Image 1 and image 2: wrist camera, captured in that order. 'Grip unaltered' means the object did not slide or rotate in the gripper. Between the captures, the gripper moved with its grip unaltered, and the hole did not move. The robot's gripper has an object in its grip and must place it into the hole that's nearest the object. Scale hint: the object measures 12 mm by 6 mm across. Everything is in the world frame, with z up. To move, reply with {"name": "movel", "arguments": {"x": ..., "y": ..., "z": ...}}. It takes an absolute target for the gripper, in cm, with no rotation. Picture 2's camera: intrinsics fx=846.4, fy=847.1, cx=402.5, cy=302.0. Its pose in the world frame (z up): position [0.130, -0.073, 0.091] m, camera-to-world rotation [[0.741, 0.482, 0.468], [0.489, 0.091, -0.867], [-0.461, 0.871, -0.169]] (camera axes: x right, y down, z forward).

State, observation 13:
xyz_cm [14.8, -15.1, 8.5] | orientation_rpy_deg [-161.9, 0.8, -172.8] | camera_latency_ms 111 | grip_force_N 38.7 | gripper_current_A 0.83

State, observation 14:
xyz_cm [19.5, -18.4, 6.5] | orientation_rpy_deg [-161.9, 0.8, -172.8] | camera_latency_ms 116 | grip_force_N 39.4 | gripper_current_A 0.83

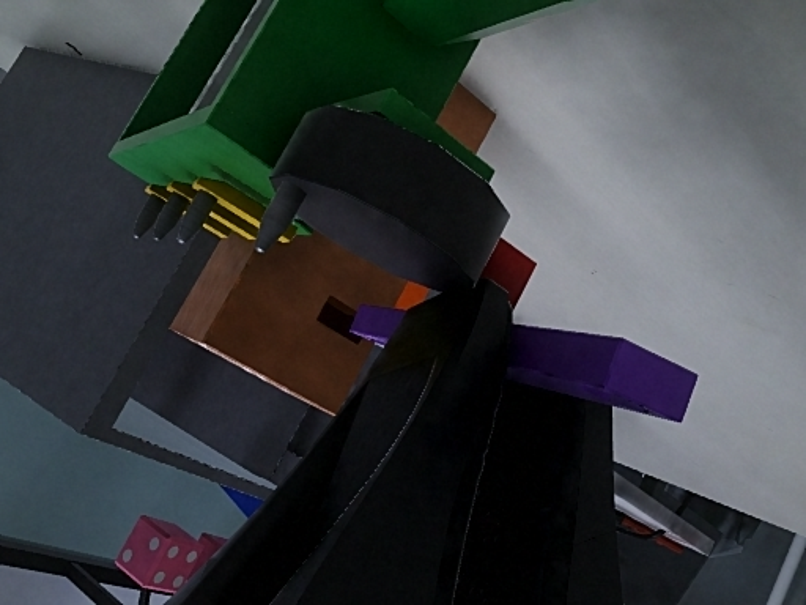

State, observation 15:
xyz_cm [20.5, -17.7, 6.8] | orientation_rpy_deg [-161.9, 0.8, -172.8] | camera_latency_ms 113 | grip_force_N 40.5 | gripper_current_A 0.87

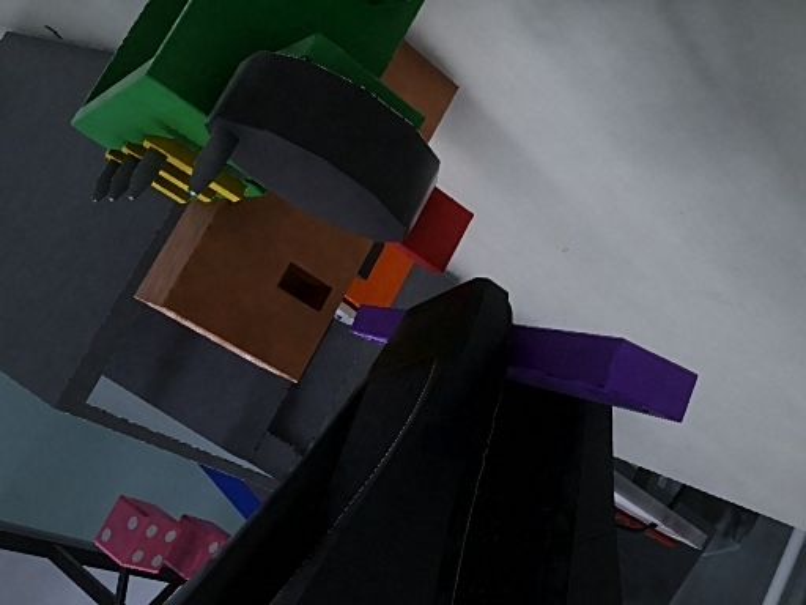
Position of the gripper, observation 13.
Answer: [14.8, -15.1, 8.5]
